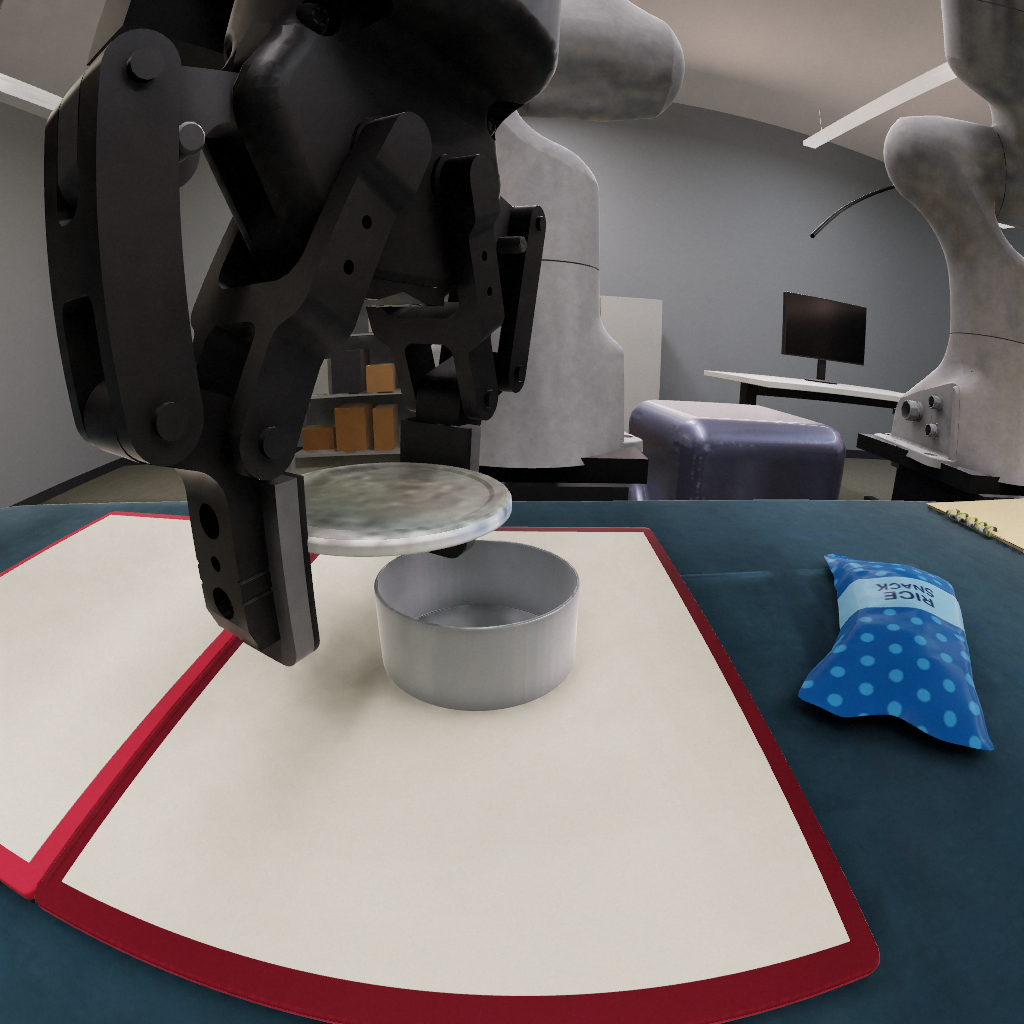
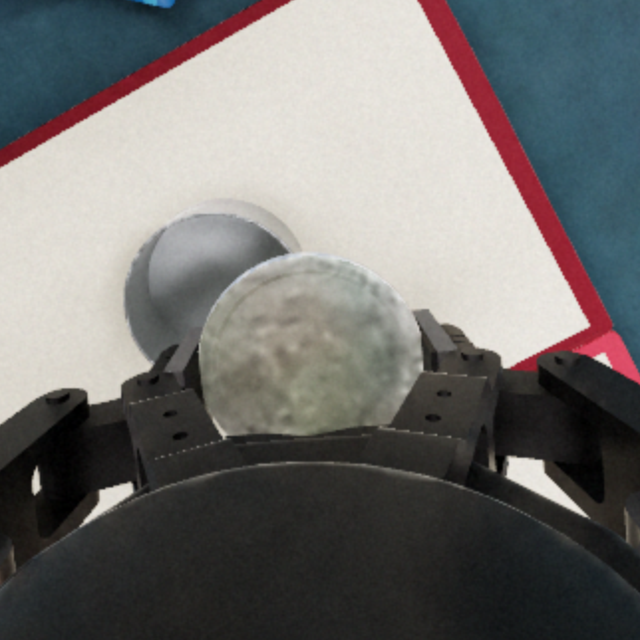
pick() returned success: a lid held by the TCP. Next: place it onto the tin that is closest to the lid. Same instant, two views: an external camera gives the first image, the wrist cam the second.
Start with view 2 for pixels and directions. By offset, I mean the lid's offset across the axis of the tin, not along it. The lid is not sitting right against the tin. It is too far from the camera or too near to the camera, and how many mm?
Too far from the camera, by 0.9 mm.

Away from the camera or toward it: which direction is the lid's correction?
Toward the camera.

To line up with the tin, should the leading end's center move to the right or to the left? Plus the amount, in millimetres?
29.1 mm left

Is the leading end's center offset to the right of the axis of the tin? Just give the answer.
Yes

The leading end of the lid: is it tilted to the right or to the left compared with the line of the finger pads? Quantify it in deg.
Can't tell exactly from this view: somewhere between 23° left and 12° right. A closer look or another angle would help.

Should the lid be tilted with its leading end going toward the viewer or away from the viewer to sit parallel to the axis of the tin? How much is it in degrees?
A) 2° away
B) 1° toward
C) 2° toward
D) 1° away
C

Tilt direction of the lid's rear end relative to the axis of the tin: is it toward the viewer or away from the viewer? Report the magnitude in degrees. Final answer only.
2° toward

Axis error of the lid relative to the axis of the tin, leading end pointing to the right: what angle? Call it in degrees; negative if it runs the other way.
1

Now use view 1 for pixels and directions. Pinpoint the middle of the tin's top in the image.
(476, 576)

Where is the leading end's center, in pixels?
(382, 505)

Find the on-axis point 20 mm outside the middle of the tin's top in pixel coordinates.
(475, 507)

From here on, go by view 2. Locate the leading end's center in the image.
(310, 361)

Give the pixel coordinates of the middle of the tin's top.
(215, 303)

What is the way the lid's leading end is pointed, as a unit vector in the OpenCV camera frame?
[0.02, -0.11, 0.99]

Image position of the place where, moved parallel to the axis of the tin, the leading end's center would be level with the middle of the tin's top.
(309, 322)

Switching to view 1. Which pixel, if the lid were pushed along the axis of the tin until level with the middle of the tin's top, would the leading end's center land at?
(391, 612)

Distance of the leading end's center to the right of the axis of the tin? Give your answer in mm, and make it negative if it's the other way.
-22.7

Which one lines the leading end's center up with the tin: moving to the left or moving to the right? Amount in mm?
22.7 mm right
